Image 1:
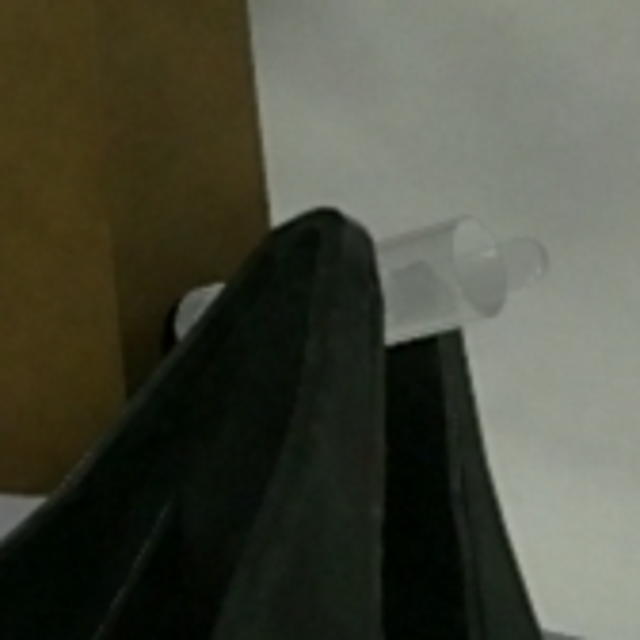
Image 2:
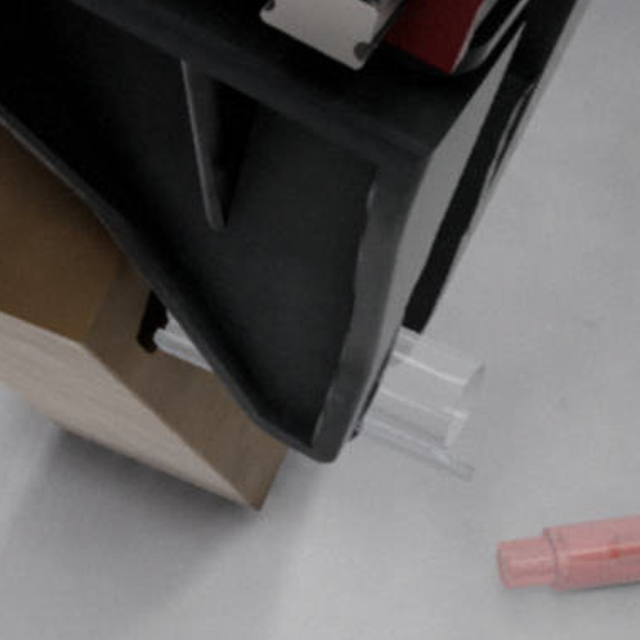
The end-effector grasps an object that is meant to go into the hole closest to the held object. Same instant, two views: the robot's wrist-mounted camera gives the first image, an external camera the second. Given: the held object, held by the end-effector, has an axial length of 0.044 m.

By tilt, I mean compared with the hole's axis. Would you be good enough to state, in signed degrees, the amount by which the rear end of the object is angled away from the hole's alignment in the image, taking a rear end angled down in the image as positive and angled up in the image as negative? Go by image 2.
+4°
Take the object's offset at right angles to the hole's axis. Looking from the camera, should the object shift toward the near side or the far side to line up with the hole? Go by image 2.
Near side
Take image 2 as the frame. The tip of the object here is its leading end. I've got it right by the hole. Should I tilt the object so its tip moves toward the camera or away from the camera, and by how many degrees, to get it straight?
Tip away from the camera, 3°
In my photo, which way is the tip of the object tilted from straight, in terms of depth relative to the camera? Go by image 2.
Toward the camera
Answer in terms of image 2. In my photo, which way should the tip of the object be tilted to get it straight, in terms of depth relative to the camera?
Away from the camera
